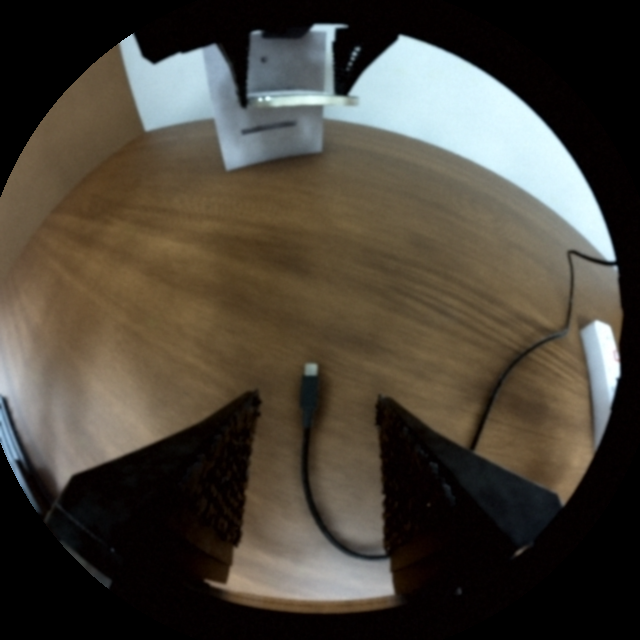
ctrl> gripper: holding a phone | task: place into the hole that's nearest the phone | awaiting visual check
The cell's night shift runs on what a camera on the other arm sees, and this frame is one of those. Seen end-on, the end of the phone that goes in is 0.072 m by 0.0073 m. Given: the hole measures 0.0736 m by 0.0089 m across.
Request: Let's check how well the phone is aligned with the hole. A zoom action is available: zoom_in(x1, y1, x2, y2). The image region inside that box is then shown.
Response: zoom_in(200, 50, 350, 200)
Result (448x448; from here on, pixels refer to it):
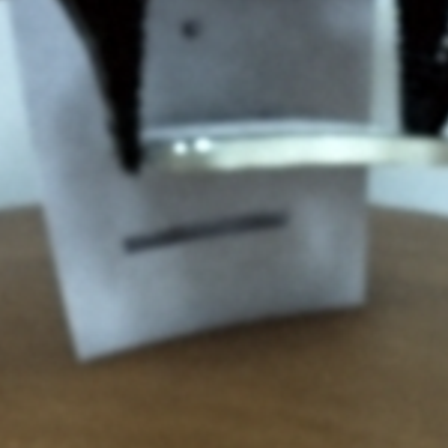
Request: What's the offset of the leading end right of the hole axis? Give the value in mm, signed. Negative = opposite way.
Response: -1.5
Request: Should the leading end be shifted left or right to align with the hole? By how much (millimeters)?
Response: Right, 1.5 mm
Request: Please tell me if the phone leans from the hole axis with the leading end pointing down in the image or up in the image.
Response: Down
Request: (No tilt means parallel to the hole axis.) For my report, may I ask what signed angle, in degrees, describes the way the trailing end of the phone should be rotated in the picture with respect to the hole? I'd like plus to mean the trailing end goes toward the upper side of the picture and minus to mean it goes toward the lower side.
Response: -6°
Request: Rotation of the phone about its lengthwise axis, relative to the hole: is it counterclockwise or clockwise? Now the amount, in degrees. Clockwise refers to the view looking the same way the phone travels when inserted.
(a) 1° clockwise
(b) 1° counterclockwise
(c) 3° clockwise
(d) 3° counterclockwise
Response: c
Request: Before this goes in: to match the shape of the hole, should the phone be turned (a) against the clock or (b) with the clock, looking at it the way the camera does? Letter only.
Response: a
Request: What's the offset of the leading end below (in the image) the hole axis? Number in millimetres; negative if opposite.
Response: -0.3
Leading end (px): (195,131)
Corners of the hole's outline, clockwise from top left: (107,138), (287,112), (287,131), (109,157)
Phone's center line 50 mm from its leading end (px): (222,133)
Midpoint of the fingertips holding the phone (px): (279,145)
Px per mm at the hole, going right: 2.5
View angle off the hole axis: 13°
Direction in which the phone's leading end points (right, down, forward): [-0.37, -0.79, 0.49]
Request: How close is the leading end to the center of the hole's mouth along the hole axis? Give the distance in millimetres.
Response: Can't tell exactly when looking along the axis: probably 0 to 23 mm. A side view would settle it.
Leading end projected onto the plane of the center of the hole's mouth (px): (195,131)
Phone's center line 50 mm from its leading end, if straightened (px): (220,147)
